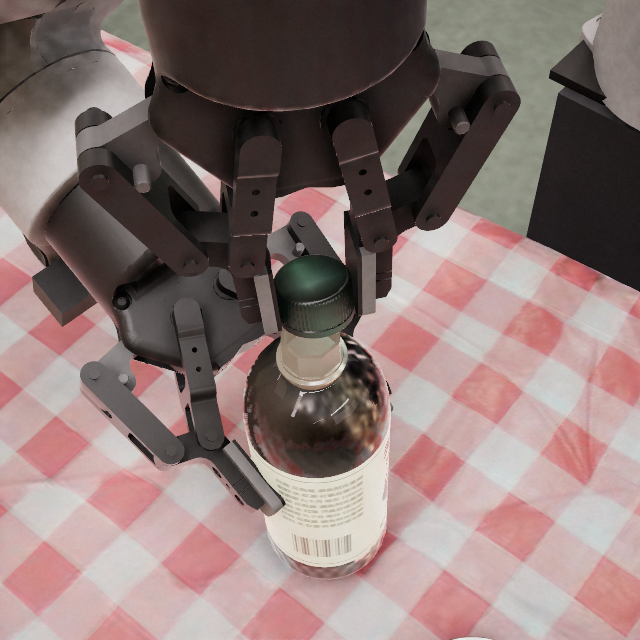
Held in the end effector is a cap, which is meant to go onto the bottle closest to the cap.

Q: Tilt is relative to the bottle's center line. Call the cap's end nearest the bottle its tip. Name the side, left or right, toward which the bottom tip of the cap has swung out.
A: right
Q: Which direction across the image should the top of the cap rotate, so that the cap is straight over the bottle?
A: Right
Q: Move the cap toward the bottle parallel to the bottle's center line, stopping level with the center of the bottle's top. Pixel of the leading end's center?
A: (317, 323)
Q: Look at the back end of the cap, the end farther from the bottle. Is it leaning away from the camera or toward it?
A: Away
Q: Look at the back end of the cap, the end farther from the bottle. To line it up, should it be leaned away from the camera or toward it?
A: Toward it
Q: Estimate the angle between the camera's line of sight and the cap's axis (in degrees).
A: 47°
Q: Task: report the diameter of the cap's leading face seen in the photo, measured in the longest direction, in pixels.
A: 77 px
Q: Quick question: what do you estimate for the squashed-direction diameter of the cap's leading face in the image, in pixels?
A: 52 px
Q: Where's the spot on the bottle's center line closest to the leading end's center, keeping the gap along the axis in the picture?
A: (309, 321)
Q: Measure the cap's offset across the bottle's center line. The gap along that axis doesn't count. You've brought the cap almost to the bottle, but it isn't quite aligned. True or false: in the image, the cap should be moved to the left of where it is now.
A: True
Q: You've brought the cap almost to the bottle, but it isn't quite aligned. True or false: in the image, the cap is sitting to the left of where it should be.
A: False
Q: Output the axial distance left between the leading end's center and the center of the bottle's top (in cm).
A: 0.8 cm
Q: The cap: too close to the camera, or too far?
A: Too far
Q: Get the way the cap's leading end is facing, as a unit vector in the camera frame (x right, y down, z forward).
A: [0.09, 0.72, 0.69]
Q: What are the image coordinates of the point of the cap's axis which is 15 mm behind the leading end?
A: (312, 282)
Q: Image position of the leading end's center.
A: (316, 311)
